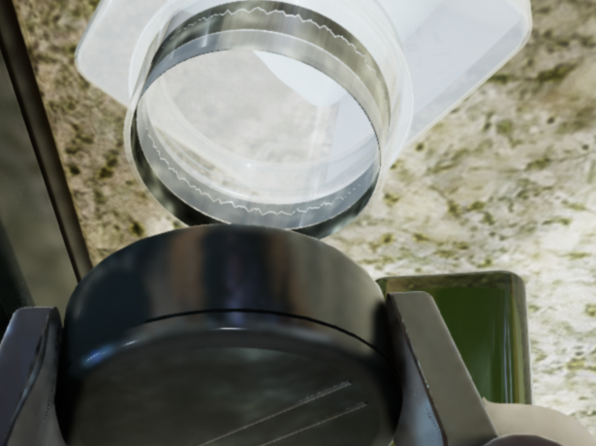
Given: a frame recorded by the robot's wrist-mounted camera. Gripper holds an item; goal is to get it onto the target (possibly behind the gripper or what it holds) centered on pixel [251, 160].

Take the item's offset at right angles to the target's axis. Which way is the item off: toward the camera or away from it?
Away from the camera, 13.6 mm.

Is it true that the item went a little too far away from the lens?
Yes

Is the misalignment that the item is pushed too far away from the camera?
Yes

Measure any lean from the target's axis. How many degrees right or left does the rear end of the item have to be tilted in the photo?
13° left.

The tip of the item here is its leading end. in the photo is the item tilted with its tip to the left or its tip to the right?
left

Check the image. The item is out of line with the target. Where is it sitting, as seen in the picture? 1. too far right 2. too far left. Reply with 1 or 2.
1

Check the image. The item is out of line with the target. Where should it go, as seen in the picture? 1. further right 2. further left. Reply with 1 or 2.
2
